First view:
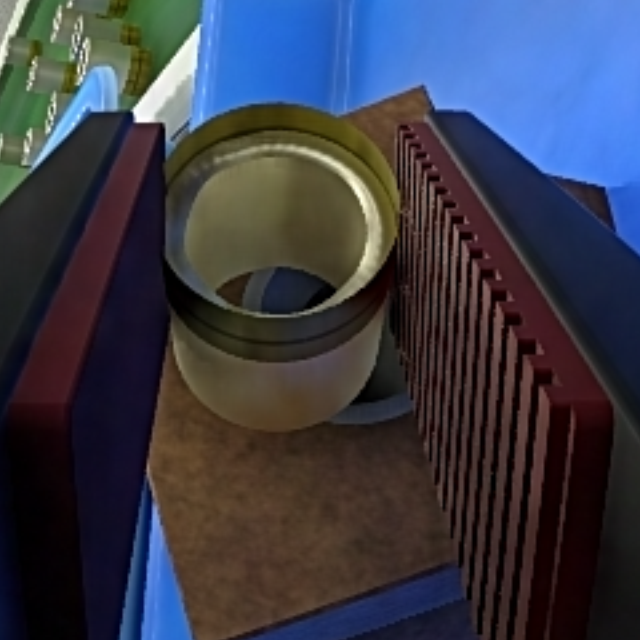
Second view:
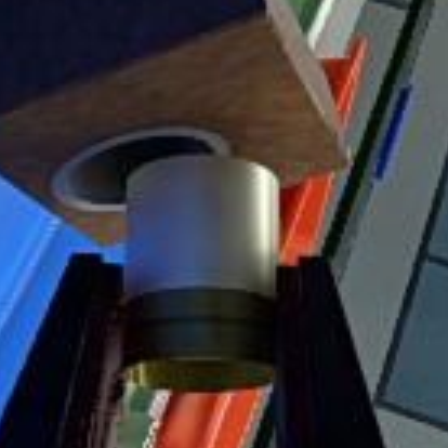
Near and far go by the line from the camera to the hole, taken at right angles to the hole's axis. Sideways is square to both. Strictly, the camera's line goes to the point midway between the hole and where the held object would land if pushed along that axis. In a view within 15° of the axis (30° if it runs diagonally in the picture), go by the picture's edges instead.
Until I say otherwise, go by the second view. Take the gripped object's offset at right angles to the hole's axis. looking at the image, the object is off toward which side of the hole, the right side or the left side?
the right side

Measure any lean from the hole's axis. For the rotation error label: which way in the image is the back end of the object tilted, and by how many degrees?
Left, 13.2°

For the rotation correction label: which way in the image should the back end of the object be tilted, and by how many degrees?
Right, 13.2°

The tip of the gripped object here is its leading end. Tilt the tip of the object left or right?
Left

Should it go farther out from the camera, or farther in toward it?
Farther out from the camera, 5.0 mm.

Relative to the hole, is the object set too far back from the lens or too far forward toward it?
Too far forward toward the lens, 5.0 mm.

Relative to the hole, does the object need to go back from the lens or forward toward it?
Back from the lens, 5.0 mm.
